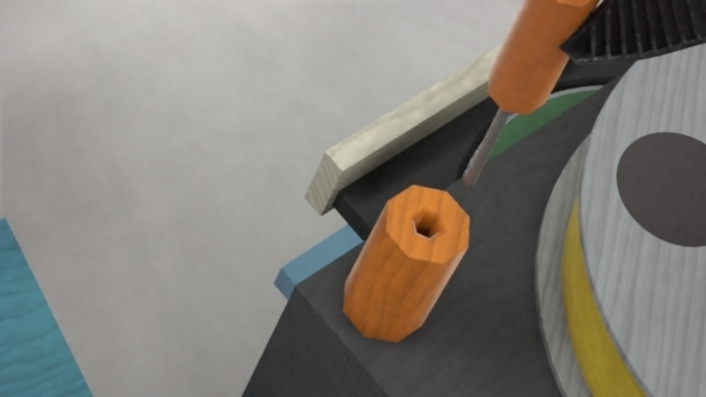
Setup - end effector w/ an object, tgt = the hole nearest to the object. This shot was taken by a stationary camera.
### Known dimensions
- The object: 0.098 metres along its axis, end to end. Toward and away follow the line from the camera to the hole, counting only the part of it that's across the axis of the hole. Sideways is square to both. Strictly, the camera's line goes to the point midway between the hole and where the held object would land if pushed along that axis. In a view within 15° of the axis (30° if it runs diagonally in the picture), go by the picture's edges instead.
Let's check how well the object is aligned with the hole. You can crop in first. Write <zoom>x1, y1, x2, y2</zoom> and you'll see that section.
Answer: <zoom>330, 100, 510, 280</zoom>
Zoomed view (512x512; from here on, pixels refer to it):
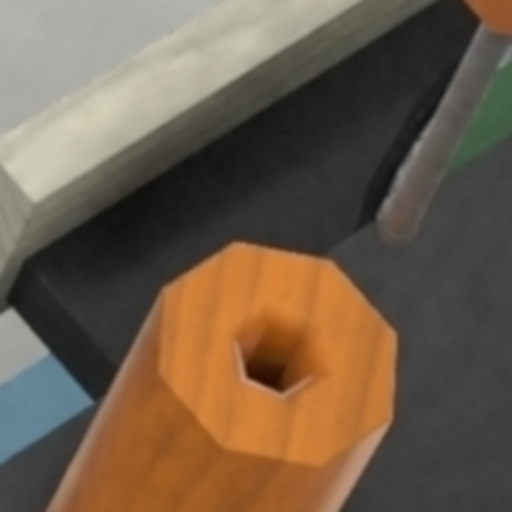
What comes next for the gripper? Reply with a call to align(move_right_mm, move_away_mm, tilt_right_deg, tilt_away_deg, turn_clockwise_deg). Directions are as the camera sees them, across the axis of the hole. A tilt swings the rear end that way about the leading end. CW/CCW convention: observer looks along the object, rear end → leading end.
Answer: align(-3.9, -7.2, 1, 5, 0)
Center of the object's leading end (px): (393, 235)
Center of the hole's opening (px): (277, 353)
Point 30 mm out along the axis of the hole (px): (373, 181)
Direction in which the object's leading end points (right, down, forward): [-0.19, 0.45, 0.87]
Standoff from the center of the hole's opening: 14.6 mm
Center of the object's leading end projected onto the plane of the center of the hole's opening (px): (347, 316)
